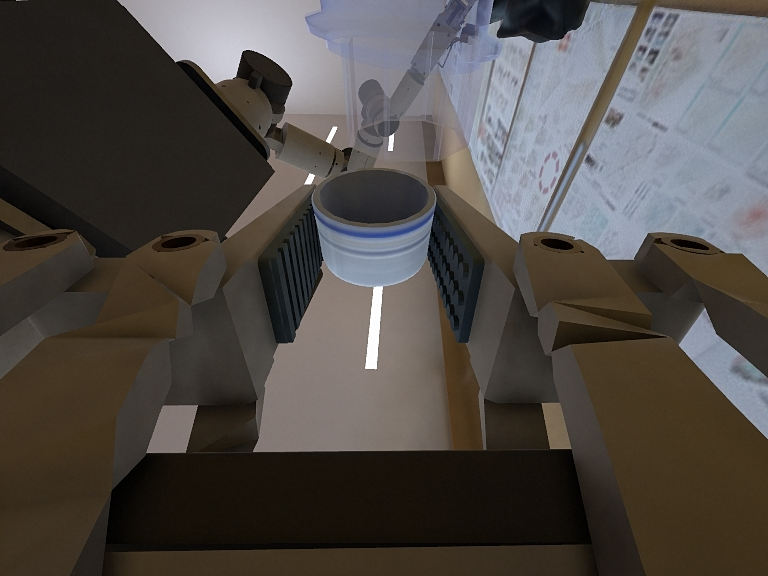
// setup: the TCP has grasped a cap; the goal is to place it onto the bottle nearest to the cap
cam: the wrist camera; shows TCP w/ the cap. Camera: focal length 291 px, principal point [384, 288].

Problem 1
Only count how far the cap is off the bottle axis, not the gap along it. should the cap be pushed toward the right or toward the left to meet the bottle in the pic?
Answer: toward the right
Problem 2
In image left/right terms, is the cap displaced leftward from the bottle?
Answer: Yes
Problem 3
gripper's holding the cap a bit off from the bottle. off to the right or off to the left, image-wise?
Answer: to the left
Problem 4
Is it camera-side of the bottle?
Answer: No.
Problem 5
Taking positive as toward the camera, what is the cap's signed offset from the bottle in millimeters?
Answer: -1 mm
